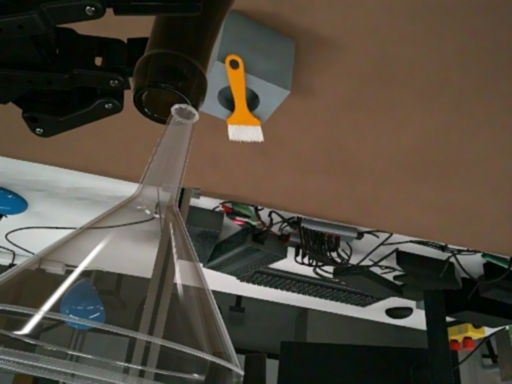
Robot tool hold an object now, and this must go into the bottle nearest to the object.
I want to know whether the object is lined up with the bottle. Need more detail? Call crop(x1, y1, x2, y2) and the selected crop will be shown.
crop(100, 30, 260, 190)
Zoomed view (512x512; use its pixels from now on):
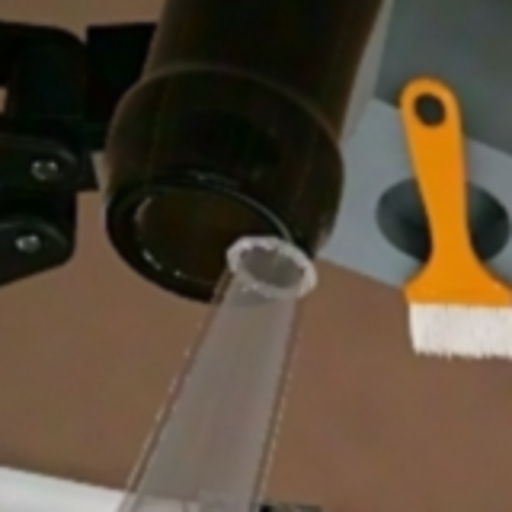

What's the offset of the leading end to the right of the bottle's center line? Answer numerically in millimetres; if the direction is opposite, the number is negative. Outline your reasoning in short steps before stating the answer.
Leading end at (273, 263), bottle at (206, 244)
Gap along the axis ≈ 1.6 mm
Pushed straight in, it lands at (275, 254)
Its miss has a component of 69.1 px right
Scale that way ≈ 7.48 px/mm
Offset = 69.1 / 7.48 = 9.2 mm
Answer: +9.2

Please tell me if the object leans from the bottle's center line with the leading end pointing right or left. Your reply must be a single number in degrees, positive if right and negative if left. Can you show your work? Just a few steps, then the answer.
Leading end at (273, 263)
30 mm back along its center line: (211, 446)
If it were straight, that would be at (228, 449)
The difference has a component of 17.9 px left
At about 8.07 px/mm, that's 17.9 / 8.07 = 2.2 mm
Its rear end leans asin(2.2 / 30) = 4° that way, so its leading end points right
Answer: +4

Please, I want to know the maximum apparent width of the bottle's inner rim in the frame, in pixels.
151

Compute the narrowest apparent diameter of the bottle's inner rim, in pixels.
88

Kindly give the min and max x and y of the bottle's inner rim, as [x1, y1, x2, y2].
[133, 194, 279, 290]

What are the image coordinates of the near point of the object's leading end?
(281, 236)

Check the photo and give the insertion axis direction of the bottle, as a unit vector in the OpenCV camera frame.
[0.11, -0.87, 0.47]

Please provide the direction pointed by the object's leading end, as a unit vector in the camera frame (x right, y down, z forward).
[0.19, -0.86, 0.48]
